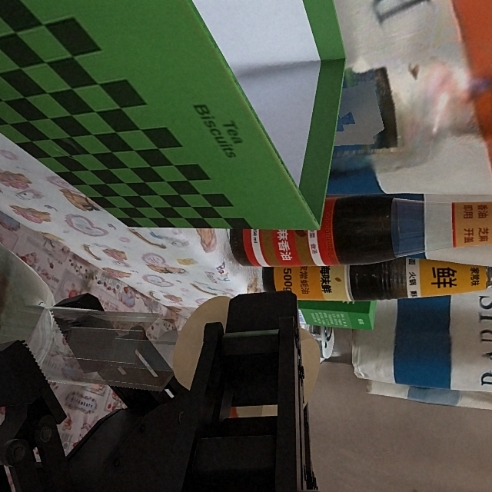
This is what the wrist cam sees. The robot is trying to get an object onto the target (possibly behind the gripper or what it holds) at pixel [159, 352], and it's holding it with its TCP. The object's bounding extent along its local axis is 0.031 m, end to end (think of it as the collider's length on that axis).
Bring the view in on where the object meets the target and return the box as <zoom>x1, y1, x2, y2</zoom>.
<zoom>110, 230, 290, 410</zoom>
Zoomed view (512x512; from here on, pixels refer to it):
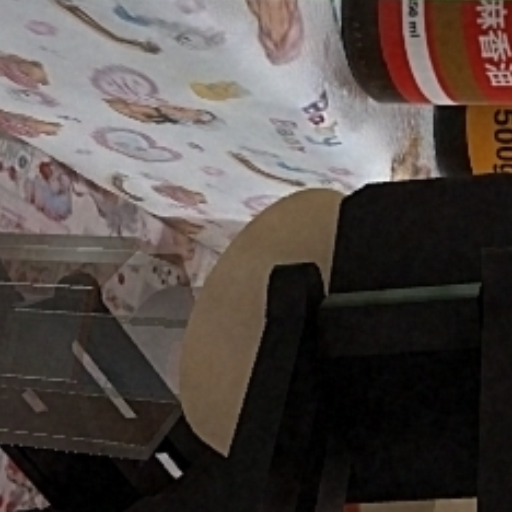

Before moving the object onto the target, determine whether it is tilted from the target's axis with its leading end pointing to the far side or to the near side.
Far side

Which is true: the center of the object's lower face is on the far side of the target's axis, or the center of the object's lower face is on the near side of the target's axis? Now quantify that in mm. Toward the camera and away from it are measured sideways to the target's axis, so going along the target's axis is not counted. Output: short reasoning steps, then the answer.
Leading end at [282, 318], target at [141, 348]
Gap along the axis ≈ 15.3 mm
Pushed straight on, it lands at [164, 311]
Its miss has a component of 18.2 px to the far side
Scale that way ≈ 5.06 px/mm
Offset = 18.2 / 5.06 = 3.6 mm
So: Far side, 3.6 mm

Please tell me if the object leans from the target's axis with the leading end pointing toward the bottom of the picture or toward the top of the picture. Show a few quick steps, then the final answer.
Leading end at [282, 318]
10 mm back along its center line: [352, 356]
If it were straight, that would be at [366, 323]
The difference has a component of 33.4 px toward the bottom of the picture
At about 9.82 px/mm, that's 33.4 / 9.82 = 3.4 mm
Its back end leans asin(3.4 / 10) = 20° that way, so its leading end points toward the top of the picture
So: Up
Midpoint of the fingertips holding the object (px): [464, 316]
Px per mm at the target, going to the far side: 5.2
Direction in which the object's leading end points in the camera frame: [-0.77, -0.27, 0.58]
